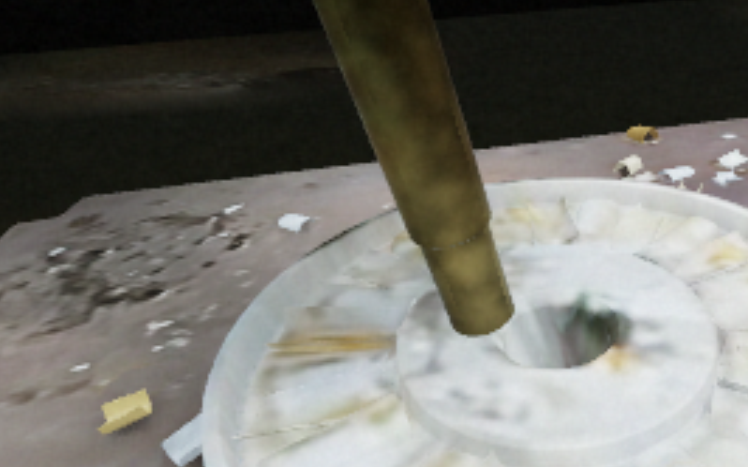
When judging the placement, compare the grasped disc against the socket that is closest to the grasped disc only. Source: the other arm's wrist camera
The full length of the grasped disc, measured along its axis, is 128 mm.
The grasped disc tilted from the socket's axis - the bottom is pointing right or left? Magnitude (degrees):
10° right
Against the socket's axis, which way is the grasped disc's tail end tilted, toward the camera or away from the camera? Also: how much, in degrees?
1° toward
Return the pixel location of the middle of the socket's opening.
(555, 325)
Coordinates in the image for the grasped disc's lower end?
(483, 315)
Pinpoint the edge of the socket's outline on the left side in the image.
(492, 331)
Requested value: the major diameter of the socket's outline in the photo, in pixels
124
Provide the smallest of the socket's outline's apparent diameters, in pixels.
77
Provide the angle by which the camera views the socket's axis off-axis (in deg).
52
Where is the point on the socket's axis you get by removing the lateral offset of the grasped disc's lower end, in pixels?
(554, 313)
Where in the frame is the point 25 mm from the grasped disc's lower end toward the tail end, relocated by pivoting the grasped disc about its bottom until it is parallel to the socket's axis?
(468, 203)
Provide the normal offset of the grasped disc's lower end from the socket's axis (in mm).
14.3
